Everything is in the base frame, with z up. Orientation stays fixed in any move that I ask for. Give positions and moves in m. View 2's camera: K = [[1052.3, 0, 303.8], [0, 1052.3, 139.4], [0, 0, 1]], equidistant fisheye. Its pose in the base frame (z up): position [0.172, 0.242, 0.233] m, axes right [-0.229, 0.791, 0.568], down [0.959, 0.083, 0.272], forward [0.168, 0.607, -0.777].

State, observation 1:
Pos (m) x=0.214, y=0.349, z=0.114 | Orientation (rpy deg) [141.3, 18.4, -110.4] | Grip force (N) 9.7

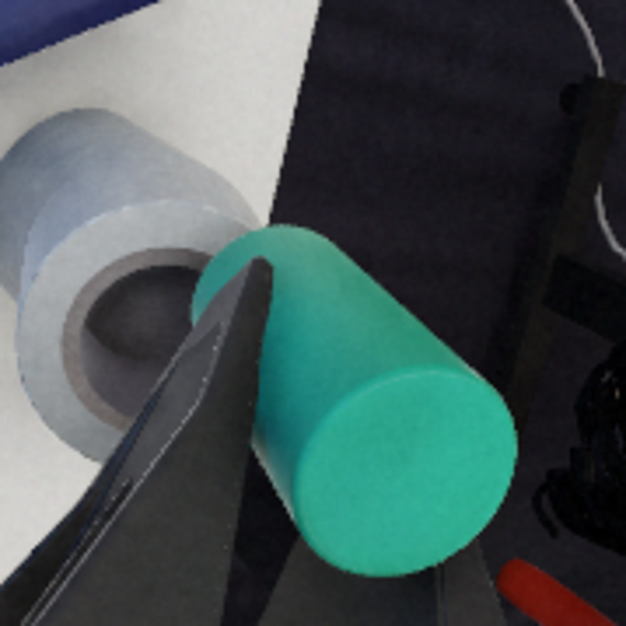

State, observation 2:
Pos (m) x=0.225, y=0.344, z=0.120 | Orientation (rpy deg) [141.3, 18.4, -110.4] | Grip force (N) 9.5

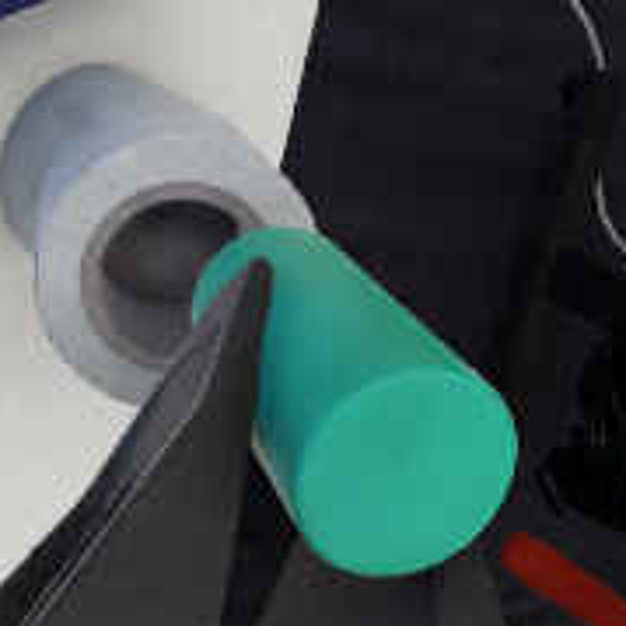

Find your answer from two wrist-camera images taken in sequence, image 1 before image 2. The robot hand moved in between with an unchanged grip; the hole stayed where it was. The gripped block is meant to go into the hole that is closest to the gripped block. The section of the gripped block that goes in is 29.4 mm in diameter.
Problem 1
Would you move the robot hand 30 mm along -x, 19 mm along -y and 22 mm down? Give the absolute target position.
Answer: x=0.195, y=0.325, z=0.098
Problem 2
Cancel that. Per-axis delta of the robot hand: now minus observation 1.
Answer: x=0.011, y=-0.005, z=0.006
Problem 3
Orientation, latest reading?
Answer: [141.3, 18.4, -110.4]
